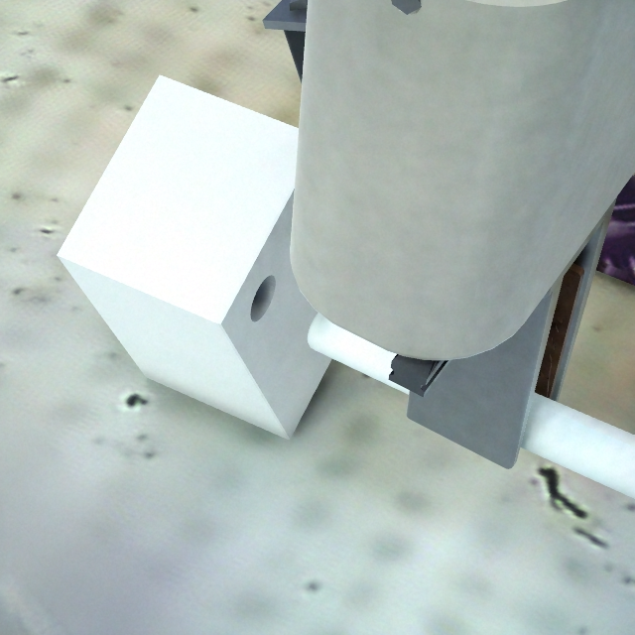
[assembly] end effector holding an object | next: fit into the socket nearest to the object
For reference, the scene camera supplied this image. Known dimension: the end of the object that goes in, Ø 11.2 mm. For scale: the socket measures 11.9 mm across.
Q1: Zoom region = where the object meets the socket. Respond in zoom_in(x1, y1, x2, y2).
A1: zoom_in(210, 230, 420, 440)
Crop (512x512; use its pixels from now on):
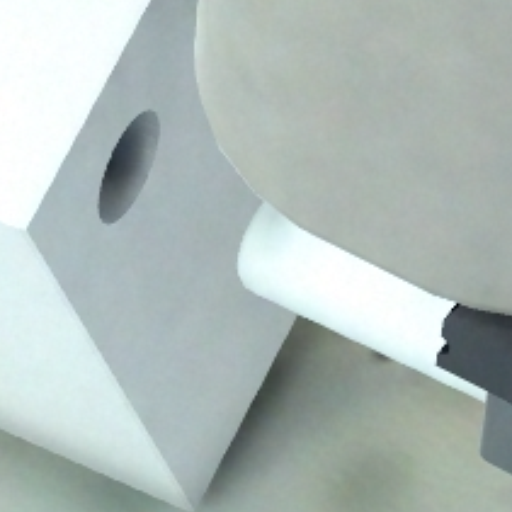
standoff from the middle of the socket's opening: 16 mm
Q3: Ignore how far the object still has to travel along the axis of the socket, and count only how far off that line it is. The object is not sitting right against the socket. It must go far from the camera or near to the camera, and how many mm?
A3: Far from the camera, by 5 mm.
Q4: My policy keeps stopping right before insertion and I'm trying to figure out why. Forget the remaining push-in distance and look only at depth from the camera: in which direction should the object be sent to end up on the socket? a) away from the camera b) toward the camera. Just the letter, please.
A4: a
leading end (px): (256, 236)
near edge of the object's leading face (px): (240, 229)
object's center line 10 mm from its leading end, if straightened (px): (349, 274)
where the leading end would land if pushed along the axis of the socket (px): (107, 173)
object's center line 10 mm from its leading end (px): (348, 275)
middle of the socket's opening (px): (129, 167)
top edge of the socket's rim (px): (152, 110)
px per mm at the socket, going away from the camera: 3.6
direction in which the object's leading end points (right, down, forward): [-0.87, -0.37, 0.33]
